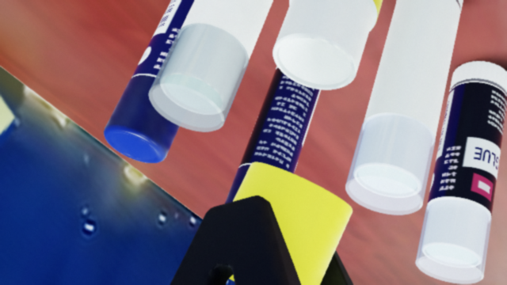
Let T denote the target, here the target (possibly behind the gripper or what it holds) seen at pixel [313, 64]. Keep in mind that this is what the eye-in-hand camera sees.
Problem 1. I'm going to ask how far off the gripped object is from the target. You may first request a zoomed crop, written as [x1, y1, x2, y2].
[130, 5, 410, 285]
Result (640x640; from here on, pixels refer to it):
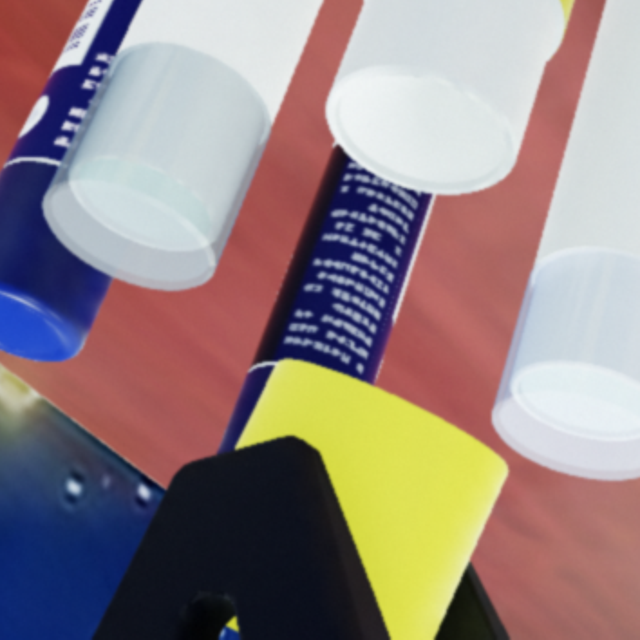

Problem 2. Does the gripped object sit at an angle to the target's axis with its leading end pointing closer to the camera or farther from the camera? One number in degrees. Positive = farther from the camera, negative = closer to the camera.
-16.4

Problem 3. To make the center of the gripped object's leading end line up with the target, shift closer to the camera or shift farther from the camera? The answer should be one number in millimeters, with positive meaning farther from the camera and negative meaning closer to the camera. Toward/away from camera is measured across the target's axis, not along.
2.5

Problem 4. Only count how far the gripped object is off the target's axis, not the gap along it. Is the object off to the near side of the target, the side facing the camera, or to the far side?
near

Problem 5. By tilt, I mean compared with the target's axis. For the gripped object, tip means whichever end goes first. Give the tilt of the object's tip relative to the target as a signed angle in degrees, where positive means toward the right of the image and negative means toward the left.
+7.2°

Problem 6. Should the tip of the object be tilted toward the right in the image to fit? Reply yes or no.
no

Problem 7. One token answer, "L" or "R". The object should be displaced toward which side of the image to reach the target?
L

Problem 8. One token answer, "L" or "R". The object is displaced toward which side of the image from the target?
R

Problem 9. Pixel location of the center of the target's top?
(419, 135)

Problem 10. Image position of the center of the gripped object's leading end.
(391, 416)

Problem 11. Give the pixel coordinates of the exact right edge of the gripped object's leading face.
(508, 471)

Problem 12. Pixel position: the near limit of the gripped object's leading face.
(396, 396)

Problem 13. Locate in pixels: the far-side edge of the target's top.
(403, 189)

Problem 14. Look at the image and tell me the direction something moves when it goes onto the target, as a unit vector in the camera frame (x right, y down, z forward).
[0.31, -0.83, 0.46]

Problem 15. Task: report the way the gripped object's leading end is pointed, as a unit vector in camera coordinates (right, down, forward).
[0.43, -0.88, 0.18]

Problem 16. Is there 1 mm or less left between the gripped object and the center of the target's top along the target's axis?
No

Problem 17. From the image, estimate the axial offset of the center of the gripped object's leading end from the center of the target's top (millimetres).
35.4 mm

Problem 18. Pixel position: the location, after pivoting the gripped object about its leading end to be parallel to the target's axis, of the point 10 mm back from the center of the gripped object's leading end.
(363, 507)

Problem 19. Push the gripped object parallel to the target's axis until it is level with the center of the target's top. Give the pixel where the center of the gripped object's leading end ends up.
(478, 140)
